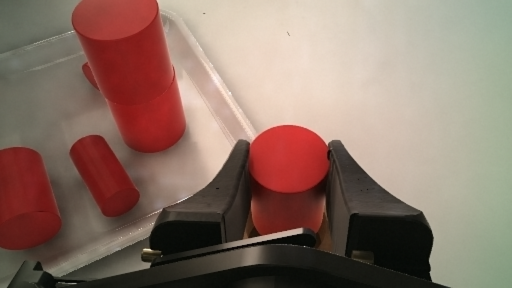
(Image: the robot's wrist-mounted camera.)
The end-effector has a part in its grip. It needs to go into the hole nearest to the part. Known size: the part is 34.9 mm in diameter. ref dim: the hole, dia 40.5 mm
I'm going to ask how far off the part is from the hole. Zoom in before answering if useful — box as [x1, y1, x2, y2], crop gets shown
[200, 128, 360, 288]
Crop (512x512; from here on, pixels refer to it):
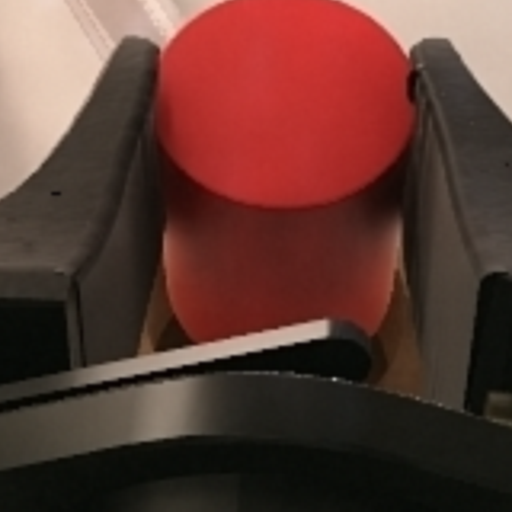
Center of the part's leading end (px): [279, 274]
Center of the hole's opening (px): [274, 301]
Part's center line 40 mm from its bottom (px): [282, 131]
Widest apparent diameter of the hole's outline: 263 px
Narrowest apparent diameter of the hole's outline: 235 px
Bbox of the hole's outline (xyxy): [144, 189, 406, 424]
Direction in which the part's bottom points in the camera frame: [0.04, 0.60, 0.80]
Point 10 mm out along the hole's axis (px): [276, 270]
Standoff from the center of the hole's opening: 2.0 mm
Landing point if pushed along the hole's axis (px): [278, 280]
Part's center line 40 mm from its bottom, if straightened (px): [287, 132]
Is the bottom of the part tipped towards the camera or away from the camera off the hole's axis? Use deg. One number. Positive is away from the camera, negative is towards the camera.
0
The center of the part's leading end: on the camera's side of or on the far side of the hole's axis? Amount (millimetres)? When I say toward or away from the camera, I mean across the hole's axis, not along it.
Far side, 3.6 mm
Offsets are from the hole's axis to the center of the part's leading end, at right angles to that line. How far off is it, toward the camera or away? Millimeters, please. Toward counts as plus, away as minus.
-3.6 mm
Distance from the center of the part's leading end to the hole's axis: 3.7 mm
